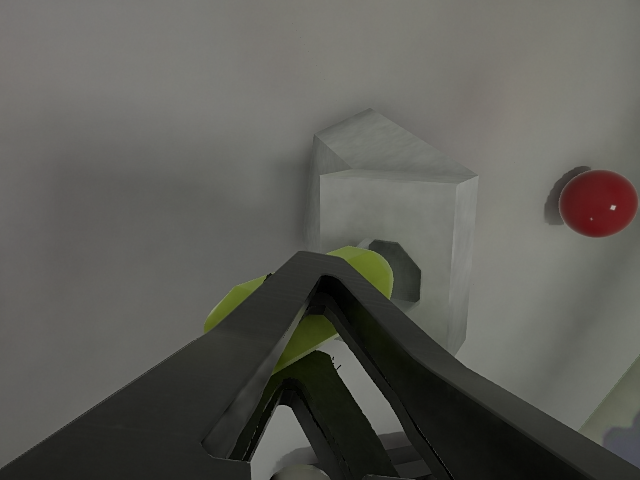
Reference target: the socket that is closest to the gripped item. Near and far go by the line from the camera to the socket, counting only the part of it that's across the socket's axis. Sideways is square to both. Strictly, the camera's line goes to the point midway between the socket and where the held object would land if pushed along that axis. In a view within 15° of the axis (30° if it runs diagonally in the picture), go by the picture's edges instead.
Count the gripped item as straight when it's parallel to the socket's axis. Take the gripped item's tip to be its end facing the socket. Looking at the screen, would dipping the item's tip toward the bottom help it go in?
No

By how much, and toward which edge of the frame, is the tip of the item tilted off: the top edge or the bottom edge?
5° toward the bottom edge

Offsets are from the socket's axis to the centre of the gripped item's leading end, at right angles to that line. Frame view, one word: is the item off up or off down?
up

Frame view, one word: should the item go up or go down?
down

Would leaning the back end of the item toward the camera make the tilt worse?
No

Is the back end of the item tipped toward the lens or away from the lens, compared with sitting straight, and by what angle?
Away from the lens, 7°

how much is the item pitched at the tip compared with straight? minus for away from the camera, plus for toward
+7°
